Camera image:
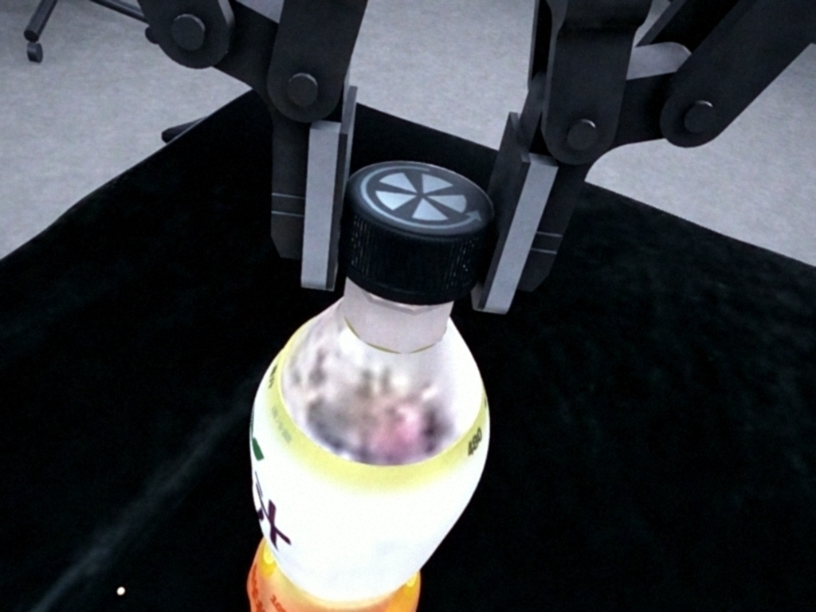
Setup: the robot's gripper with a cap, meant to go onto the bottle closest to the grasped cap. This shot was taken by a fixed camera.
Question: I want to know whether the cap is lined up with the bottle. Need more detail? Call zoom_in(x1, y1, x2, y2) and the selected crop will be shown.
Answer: zoom_in(330, 180, 570, 420)
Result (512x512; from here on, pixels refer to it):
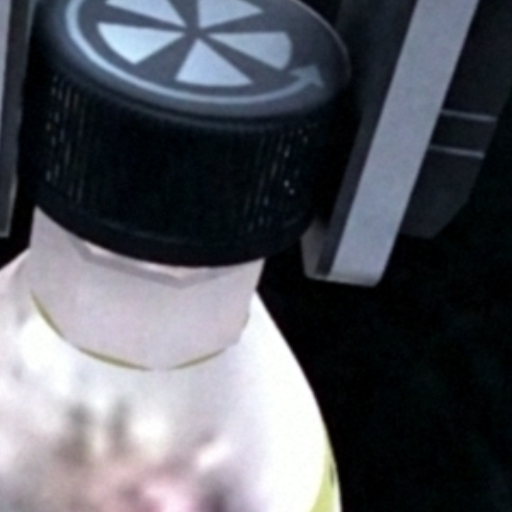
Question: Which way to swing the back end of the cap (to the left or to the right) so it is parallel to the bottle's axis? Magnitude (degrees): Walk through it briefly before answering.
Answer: Bottom at [167, 170]
10 mm back along its center line: [184, 87]
If it were straight, that would be at [184, 93]
The difference has a component of 1.7 px to the left
At about 10.26 px/mm, that's 1.7 / 10.26 = 0.2 mm
Its back end leans asin(0.2 / 10) = 1° that way, so its bottom points to the right
=> 1 degree right
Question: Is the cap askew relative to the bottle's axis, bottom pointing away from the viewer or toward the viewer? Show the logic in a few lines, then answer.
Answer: Bottom at [167, 170]
10 mm back along its center line: [184, 87]
If it were straight, that would be at [184, 93]
The difference has a component of 6.6 px away from the viewer
At about 6.22 px/mm, that's 6.6 / 6.22 = 1.1 mm
Its back end leans asin(1.1 / 10) = 6° that way, so its bottom points toward the viewer
=> Toward
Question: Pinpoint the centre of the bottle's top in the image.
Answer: [160, 199]
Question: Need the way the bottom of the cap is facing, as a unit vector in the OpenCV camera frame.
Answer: [-0.17, 0.77, 0.62]
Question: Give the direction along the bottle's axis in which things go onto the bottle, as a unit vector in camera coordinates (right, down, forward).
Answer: [-0.17, 0.70, 0.70]
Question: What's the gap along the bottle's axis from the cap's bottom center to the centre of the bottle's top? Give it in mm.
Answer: 4.2 mm
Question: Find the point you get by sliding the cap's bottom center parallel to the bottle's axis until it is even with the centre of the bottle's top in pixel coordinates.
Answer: [160, 200]
